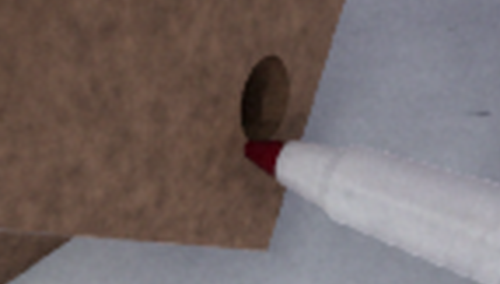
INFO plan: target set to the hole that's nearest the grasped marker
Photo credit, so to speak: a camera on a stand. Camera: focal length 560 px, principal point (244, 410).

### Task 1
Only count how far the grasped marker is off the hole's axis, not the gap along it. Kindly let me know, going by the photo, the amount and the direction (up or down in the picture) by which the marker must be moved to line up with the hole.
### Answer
Up, 5.5 mm

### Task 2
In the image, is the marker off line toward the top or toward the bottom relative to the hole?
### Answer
Toward the bottom

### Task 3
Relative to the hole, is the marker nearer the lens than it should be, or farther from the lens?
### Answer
Nearer

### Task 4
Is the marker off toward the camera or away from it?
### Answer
toward
